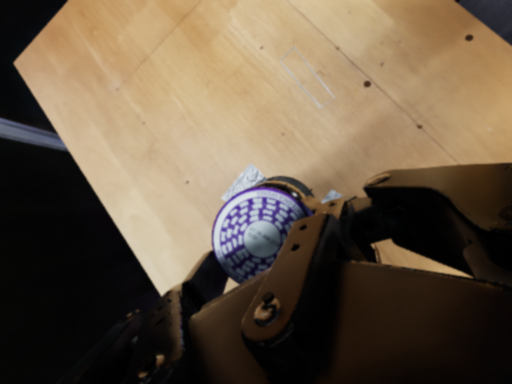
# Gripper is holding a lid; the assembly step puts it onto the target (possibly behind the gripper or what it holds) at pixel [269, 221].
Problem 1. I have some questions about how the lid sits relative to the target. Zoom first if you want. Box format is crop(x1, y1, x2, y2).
crop(190, 130, 350, 290)
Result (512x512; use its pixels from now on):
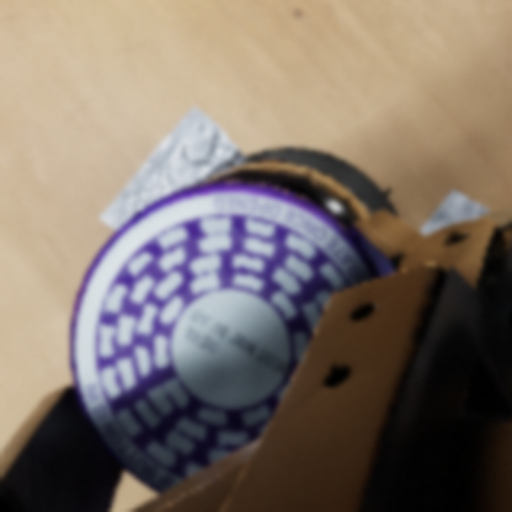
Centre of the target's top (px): (254, 291)
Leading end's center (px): (232, 339)
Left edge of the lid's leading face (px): (77, 338)
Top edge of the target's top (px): (253, 168)
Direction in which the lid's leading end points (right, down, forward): [0.09, -0.02, 1.00]
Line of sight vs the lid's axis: 14 degrees
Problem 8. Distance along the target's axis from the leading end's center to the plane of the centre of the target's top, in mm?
Unclear from nearly end-on: about 13 to 29 mm. A look from the side would settle it.
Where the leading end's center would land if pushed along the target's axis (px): (245, 324)
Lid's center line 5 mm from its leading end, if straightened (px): (228, 344)
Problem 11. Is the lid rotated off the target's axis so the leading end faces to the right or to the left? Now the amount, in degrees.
Left, 5 degrees
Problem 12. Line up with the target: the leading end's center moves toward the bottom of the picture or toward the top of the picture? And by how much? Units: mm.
Up, 8 mm
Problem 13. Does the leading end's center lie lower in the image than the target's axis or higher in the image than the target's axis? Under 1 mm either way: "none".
Lower
